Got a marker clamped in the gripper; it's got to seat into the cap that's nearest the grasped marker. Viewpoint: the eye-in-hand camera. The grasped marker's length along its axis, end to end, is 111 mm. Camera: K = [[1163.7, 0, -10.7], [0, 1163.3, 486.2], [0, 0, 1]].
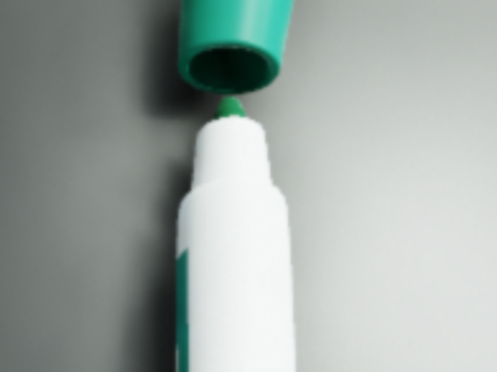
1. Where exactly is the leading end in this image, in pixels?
[229, 101]

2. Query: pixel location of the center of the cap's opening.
[228, 70]

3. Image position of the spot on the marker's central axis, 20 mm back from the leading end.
[231, 202]

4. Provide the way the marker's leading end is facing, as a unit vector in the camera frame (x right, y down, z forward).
[0.05, -0.94, 0.34]

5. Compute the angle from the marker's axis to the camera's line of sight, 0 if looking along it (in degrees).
52

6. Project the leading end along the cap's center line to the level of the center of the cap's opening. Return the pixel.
[231, 87]

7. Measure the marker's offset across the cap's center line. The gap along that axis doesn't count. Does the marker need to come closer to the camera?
Yes.

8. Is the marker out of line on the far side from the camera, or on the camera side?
On the far side from the camera, 5.1 mm.

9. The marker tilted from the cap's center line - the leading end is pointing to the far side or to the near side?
Far side

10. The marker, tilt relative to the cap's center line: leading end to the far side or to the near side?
Far side

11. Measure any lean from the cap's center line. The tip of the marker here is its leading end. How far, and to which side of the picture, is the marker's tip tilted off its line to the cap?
8° to the left

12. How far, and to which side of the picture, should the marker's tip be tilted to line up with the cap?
8° to the right

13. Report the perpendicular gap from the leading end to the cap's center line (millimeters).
5.2
